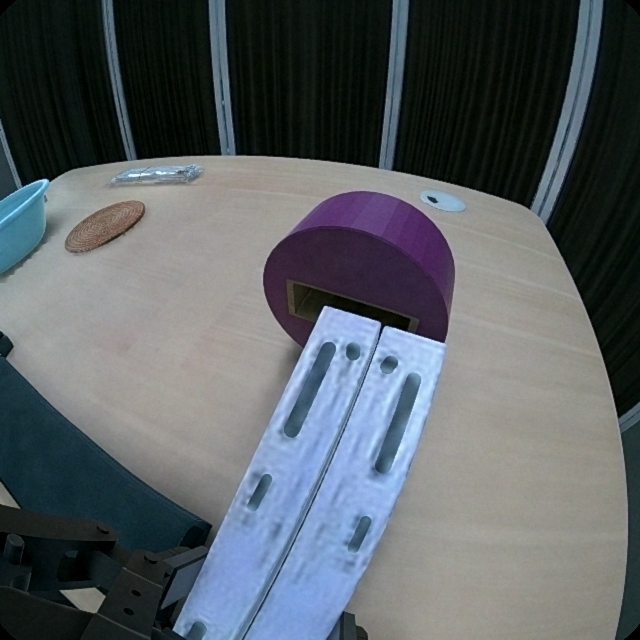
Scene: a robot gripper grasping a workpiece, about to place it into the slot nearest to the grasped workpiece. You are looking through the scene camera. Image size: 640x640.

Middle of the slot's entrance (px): (348,316)
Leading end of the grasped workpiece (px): (384,332)
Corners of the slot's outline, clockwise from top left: (292,282), (411,318), (401,349), (295,314)
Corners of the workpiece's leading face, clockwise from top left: (325,303), (448,343), (437,359), (328,322)
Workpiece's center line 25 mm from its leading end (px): (366,379)
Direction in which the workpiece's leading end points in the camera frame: [0.39, -0.83, 0.40]
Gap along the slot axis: 11.0 mm
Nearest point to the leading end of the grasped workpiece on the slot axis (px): (340,330)
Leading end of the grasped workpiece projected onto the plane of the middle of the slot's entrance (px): (389,317)

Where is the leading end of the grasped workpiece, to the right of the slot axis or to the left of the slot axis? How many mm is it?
20.2 mm right

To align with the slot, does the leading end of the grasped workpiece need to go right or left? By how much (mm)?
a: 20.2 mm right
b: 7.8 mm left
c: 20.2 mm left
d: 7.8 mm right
c

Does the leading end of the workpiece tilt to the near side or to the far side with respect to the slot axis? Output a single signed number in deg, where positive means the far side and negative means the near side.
-15.6

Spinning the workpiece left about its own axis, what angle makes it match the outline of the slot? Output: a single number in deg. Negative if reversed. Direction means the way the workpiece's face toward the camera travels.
+0.8

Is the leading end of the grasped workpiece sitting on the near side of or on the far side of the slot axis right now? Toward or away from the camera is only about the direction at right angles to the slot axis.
Near side

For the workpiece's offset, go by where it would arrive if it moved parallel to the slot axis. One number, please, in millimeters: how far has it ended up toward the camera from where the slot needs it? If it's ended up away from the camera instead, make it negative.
+12.1 mm
